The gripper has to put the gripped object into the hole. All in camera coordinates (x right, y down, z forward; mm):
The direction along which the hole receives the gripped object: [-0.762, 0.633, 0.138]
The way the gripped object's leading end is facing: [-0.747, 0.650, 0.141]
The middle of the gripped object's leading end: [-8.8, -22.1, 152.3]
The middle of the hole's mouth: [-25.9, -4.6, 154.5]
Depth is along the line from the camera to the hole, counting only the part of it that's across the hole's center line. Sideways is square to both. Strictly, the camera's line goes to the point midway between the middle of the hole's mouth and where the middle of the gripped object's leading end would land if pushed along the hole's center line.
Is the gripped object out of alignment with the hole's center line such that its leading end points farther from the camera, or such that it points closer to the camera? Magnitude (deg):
0.0 deg

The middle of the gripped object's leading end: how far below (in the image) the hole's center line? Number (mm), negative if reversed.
-2

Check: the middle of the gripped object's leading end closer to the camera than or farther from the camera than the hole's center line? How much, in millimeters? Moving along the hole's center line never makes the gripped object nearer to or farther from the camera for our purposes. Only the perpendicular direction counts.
1 mm farther

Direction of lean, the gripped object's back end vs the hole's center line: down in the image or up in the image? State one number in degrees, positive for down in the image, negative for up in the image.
-1.4
